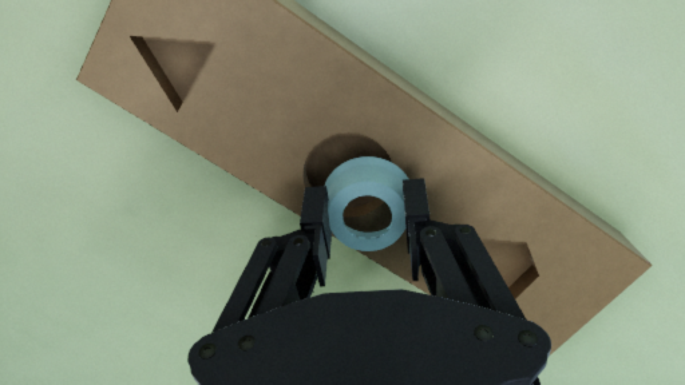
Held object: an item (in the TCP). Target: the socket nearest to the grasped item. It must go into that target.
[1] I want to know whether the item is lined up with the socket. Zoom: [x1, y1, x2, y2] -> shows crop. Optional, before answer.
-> [280, 50, 490, 260]
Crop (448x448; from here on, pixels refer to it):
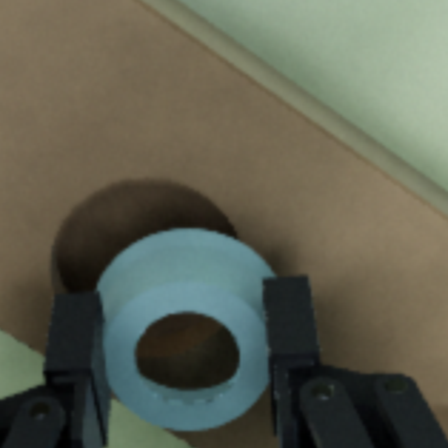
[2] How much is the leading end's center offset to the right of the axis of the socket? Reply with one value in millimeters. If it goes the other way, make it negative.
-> 8.0
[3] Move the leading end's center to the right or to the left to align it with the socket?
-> Left
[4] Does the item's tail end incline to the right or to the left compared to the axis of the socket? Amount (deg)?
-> Left, 1°
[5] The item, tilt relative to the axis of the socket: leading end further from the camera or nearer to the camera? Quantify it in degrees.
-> Nearer, 2°
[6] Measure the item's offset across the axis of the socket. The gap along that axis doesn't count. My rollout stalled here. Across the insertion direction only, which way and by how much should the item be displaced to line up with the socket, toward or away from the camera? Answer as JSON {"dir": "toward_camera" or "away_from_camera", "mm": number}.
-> {"dir": "toward_camera", "mm": 6.2}
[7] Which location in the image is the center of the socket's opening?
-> (146, 271)
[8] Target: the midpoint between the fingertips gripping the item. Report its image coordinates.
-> (185, 328)
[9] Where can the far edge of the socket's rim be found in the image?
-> (144, 357)
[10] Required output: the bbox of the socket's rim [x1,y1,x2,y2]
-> [49, 178, 244, 357]
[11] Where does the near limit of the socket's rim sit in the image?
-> (148, 178)
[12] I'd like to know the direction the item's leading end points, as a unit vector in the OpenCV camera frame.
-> [0.06, -0.44, 0.90]
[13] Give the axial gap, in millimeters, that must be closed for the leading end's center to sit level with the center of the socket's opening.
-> 6.9 mm
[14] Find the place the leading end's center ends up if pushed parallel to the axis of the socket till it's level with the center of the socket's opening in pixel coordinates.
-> (188, 302)
